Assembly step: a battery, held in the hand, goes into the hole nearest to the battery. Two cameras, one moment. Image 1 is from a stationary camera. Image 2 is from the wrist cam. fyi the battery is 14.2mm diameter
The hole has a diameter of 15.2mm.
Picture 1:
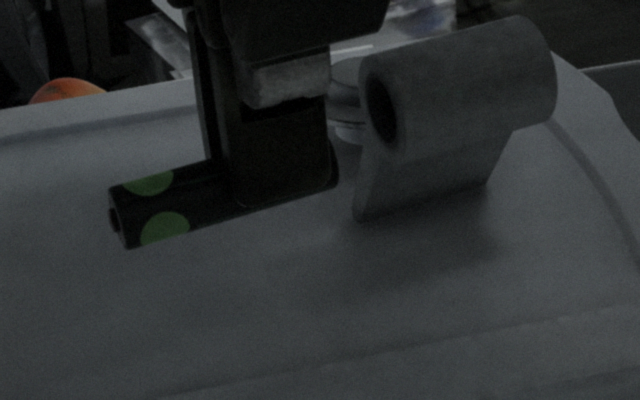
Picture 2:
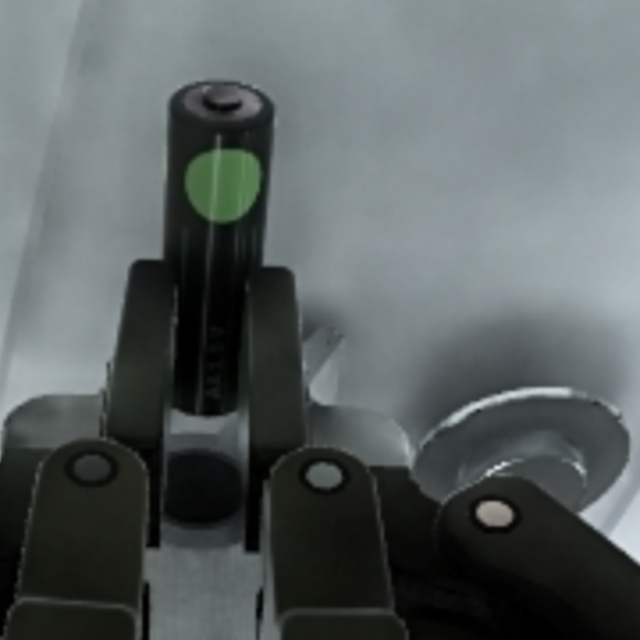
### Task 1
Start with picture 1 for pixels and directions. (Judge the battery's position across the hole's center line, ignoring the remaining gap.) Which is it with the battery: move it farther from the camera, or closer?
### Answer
Move it closer to the camera, 4.4 mm.

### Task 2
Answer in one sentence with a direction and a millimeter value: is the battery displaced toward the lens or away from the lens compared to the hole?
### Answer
It is displaced 4.4 mm away from the lens.

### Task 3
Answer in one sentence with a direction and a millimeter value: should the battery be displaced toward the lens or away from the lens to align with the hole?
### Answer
It should be displaced 4.4 mm toward the lens.

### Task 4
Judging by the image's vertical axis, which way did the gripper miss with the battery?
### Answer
Down

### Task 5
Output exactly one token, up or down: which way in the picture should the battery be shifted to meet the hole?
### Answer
up

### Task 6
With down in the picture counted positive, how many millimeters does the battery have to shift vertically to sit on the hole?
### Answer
-6.8 mm
